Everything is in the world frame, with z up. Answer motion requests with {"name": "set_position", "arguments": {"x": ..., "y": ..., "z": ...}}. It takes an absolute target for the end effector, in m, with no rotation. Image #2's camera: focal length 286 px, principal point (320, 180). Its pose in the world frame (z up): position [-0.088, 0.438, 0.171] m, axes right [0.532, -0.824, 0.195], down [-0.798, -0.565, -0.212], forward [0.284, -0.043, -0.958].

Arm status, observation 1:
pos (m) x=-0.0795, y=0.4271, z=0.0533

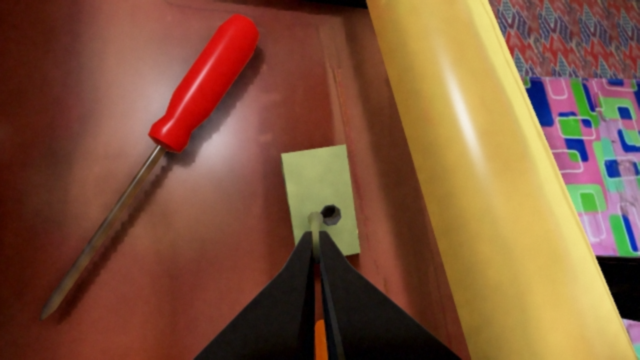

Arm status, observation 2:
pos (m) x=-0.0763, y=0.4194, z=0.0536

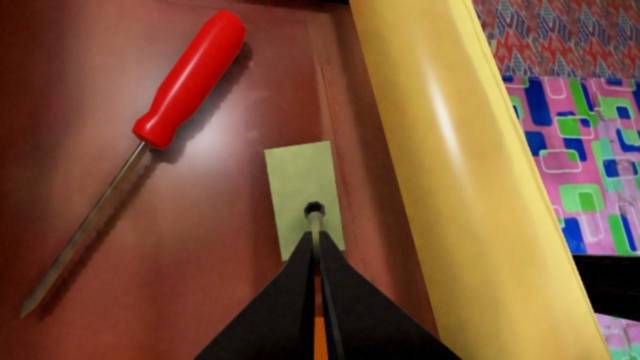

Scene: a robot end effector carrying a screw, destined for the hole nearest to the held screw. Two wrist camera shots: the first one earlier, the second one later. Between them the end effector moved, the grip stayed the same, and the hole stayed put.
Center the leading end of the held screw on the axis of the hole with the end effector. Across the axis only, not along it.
{"name": "set_position", "arguments": {"x": -0.0741, "y": 0.4213, "z": 0.0545}}

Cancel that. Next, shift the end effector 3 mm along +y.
{"name": "set_position", "arguments": {"x": -0.0763, "y": 0.4224, "z": 0.0536}}

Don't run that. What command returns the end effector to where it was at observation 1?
{"name": "set_position", "arguments": {"x": -0.0795, "y": 0.4271, "z": 0.0533}}
